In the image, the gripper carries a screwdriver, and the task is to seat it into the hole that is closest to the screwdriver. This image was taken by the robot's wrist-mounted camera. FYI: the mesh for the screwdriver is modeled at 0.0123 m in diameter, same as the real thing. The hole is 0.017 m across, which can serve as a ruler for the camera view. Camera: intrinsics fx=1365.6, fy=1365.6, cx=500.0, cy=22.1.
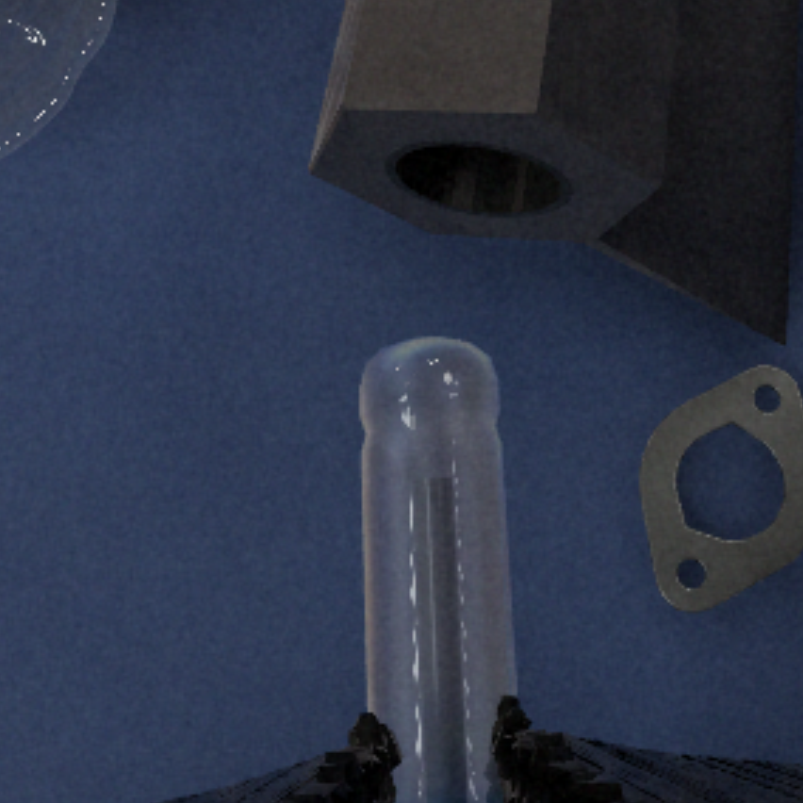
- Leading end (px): [427, 339]
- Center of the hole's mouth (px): [478, 181]
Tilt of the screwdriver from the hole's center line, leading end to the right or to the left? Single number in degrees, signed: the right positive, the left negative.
-12
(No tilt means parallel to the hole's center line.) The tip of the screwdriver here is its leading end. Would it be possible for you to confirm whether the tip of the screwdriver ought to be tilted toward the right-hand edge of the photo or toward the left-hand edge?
It ought to be tilted toward the right-hand edge.
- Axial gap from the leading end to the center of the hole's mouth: 18.9 mm
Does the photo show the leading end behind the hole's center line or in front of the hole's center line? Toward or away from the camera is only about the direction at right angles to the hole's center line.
In front
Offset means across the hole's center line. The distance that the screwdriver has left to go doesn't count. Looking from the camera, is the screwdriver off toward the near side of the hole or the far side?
Near side
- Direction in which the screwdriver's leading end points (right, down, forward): [-0.06, -0.93, 0.37]
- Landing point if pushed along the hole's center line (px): [459, 147]
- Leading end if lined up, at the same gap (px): [449, 364]
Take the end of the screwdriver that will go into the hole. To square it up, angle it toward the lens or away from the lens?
Away from the lens
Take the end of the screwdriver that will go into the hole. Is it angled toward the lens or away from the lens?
Toward the lens
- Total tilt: 14°
